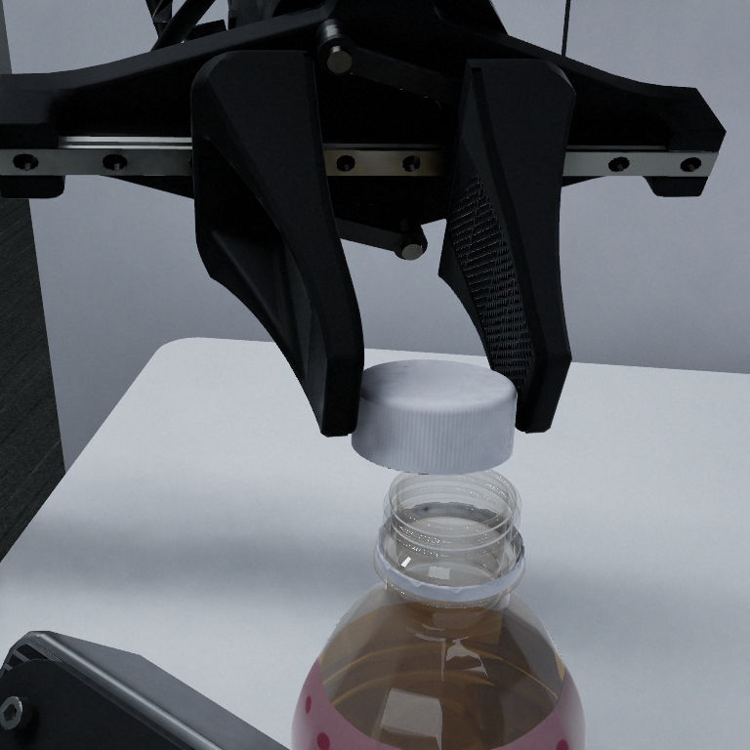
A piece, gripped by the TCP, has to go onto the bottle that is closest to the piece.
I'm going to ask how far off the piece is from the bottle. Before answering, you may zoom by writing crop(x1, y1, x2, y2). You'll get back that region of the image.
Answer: crop(280, 340, 570, 630)
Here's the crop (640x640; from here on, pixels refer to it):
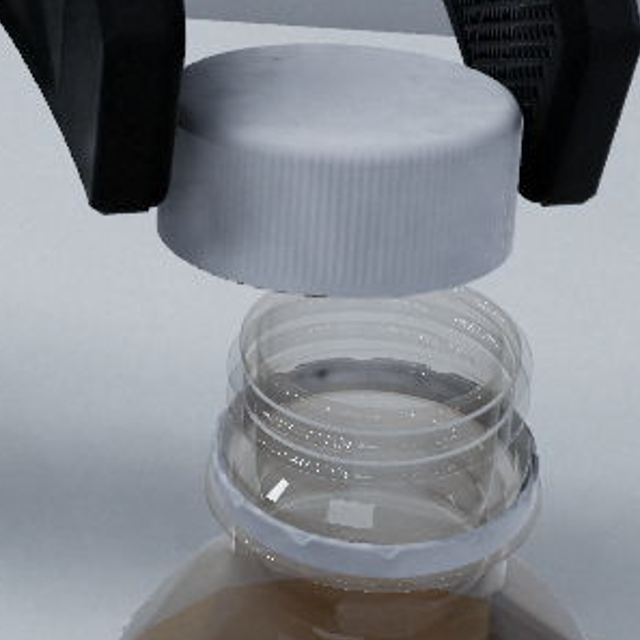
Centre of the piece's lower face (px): [333, 233]

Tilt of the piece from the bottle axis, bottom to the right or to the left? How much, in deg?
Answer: 0 degrees
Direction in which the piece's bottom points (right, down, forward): [-0.04, 0.96, 0.29]
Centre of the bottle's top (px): [383, 334]
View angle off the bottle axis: 58 degrees
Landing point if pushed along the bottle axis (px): [328, 354]

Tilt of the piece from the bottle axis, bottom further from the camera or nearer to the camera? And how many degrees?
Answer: Nearer, 10 degrees

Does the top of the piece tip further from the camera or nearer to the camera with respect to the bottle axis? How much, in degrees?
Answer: Further, 10 degrees

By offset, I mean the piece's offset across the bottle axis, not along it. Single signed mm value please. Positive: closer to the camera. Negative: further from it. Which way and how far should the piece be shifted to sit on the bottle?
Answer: -3.6

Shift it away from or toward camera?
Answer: Away
